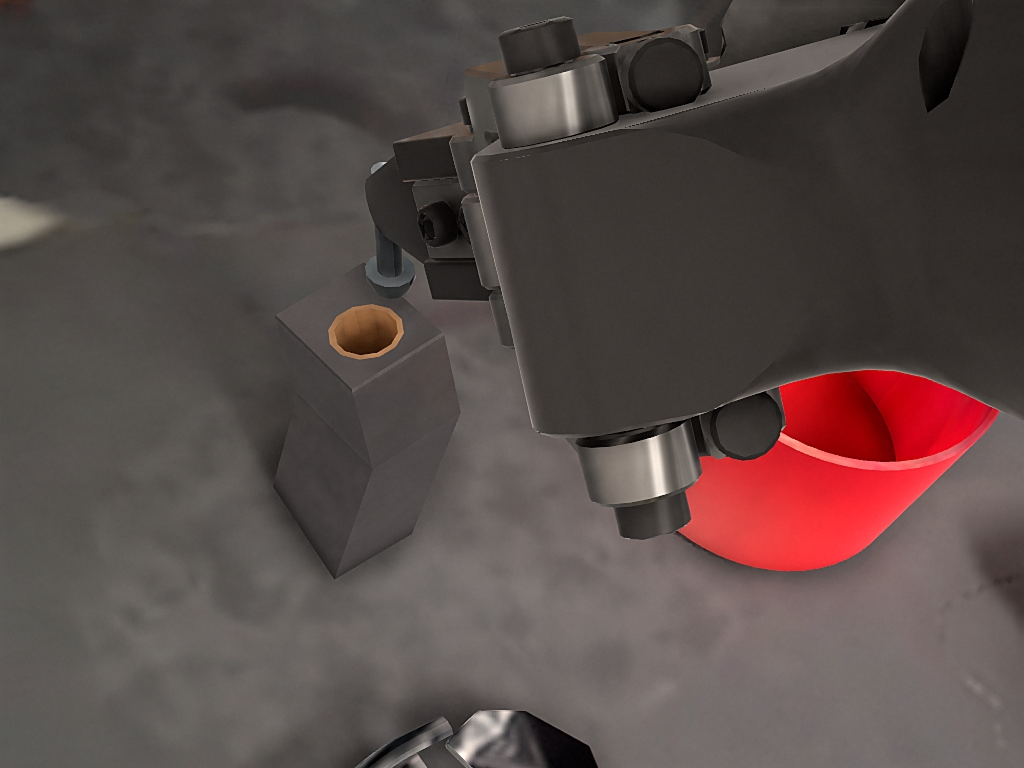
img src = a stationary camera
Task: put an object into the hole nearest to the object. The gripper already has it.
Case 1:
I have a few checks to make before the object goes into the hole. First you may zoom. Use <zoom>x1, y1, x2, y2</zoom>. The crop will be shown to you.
<zoom>270, 220, 480, 430</zoom>
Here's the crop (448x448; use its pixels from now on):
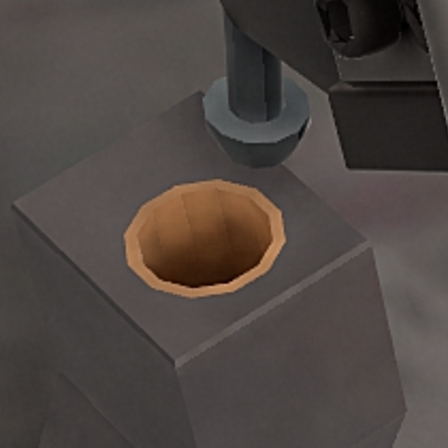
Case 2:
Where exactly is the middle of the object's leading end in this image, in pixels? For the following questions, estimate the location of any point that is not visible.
(258, 146)
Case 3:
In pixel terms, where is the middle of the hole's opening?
(204, 237)
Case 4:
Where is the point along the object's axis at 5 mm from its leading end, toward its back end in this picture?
(255, 93)
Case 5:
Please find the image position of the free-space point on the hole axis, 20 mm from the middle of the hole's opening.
(151, 28)
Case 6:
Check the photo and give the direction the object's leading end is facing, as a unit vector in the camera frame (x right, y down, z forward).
[0.00, 0.69, 0.73]
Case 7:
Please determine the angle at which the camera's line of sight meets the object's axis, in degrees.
46
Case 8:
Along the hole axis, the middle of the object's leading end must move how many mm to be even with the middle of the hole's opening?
6.0 mm
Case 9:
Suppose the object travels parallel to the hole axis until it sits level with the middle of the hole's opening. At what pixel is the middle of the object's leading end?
(273, 207)
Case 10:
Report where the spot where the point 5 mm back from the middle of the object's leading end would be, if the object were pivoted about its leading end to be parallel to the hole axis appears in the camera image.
(246, 94)
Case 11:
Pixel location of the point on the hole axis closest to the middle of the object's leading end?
(189, 177)
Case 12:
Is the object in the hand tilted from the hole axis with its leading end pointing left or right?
left
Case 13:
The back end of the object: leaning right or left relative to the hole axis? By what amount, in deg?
7° right
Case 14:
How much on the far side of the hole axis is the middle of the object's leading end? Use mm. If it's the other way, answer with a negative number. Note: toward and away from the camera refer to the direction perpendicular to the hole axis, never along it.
1.4
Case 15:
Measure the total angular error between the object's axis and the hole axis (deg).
7
